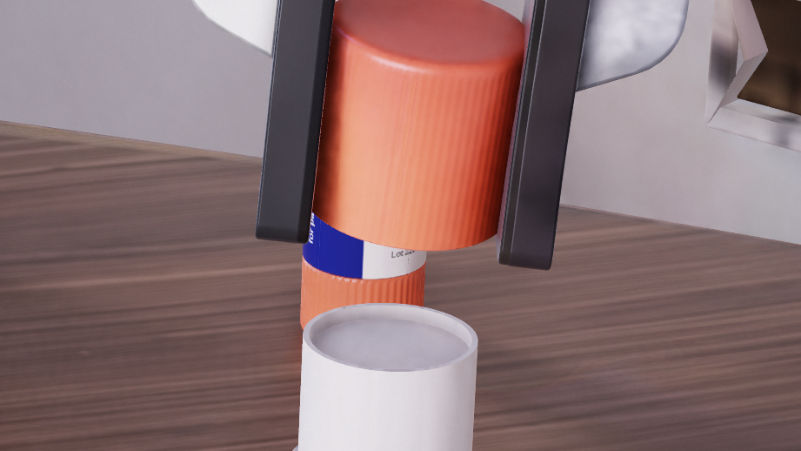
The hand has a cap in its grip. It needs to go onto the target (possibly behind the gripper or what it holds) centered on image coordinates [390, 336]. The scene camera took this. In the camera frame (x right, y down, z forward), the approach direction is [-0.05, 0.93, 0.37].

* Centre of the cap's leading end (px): (403, 203)
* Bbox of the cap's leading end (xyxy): [301, 158, 505, 252]
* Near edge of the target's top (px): (388, 371)
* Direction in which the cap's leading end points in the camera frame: [-0.14, 0.88, 0.45]
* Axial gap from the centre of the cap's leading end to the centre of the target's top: 22.8 mm
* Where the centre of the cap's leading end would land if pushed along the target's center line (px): (395, 364)
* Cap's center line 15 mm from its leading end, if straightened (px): (409, 93)
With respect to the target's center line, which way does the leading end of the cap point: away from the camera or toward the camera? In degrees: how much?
5° away
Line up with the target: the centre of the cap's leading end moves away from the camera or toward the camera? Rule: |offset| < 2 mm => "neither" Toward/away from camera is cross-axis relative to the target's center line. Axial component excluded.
Away
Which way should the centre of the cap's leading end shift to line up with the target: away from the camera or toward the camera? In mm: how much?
9.5 mm away
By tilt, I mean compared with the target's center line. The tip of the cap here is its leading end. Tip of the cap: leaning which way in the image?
Left
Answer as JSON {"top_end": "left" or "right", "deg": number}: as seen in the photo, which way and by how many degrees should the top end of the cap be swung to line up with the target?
{"top_end": "left", "deg": 5}
